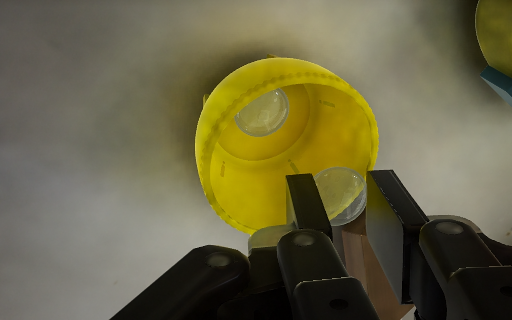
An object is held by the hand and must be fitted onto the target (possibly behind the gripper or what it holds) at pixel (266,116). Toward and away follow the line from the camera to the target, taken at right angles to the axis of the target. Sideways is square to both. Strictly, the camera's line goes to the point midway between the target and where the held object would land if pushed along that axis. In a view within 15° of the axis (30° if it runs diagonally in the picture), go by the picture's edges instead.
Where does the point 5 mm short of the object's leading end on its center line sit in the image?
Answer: [337, 201]

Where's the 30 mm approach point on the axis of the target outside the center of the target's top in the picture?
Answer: [296, 160]

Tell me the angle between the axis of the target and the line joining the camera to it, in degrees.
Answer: 32.2

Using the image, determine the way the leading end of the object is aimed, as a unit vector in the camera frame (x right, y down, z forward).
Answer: [-0.08, -0.56, 0.82]

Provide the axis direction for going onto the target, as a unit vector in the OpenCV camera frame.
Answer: [-0.29, -0.50, 0.82]

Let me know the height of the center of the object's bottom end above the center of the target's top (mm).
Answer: 39.7

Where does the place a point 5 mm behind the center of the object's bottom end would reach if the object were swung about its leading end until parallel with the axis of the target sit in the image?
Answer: [341, 200]

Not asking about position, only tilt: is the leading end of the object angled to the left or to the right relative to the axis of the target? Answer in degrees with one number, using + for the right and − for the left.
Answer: +12.1

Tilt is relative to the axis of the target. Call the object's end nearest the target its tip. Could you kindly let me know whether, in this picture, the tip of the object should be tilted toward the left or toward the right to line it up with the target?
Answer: The tip should be tilted toward the left.

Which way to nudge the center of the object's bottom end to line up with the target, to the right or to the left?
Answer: left

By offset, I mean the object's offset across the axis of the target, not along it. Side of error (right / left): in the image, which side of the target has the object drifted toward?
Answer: Right

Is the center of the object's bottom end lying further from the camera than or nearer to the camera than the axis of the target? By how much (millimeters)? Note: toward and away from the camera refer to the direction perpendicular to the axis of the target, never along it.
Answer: 10.0 mm further

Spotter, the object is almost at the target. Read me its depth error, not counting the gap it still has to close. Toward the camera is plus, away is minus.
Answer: -10.0 mm
